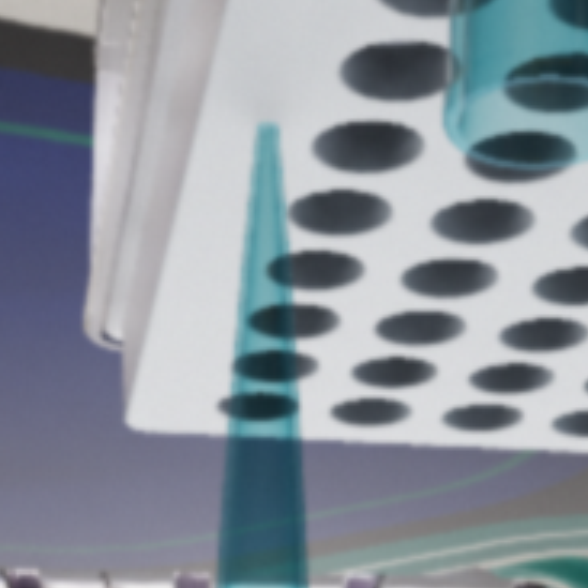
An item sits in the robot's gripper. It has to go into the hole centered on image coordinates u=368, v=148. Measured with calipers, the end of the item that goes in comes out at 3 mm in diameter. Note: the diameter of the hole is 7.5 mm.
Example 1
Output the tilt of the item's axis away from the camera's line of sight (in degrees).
66°
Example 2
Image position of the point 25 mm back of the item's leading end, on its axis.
(263, 498)
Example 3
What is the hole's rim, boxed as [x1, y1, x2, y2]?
[312, 122, 423, 173]
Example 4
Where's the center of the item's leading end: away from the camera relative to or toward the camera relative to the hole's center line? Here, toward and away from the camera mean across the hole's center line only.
Toward
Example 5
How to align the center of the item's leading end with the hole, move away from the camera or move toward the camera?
Away
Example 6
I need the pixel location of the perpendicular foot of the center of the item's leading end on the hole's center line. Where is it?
(368, 151)
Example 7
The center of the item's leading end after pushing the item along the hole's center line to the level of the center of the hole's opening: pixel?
(267, 123)
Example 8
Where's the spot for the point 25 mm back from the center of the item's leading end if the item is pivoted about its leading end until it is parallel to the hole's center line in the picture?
(267, 494)
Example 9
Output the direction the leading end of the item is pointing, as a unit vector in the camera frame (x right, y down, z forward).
[0.01, -0.99, 0.10]
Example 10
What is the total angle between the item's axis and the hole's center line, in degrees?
2°
